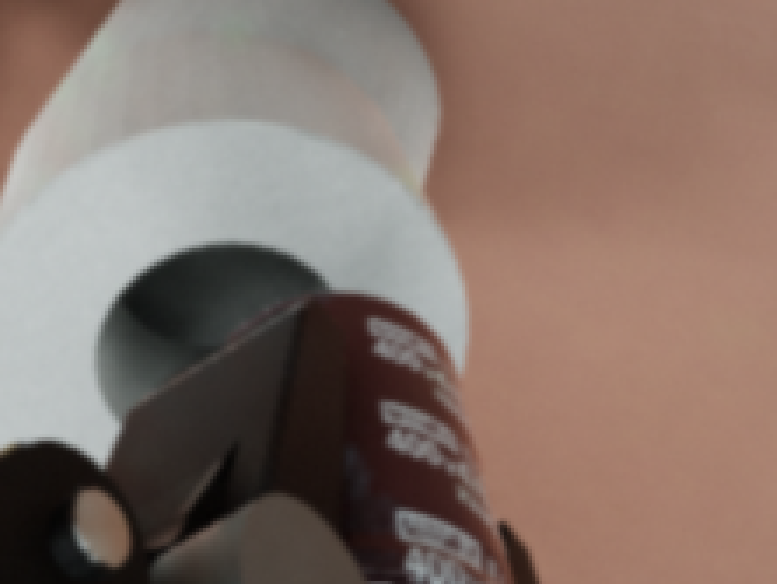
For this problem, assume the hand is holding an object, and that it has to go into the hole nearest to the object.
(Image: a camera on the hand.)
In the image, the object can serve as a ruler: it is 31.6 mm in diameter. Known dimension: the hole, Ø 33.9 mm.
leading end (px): (331, 401)
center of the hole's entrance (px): (225, 356)
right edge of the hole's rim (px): (350, 334)
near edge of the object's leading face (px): (316, 288)
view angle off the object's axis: 35 degrees
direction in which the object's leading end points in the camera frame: [-0.12, -0.35, 0.93]
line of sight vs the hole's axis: 32 degrees
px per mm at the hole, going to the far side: 6.4
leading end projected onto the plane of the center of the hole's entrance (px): (315, 330)
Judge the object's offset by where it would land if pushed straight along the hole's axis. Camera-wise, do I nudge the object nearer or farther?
farther
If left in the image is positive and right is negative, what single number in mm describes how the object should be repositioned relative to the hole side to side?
+12.3 mm
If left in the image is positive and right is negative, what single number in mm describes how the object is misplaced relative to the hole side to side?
-12.3 mm
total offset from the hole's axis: 12.4 mm
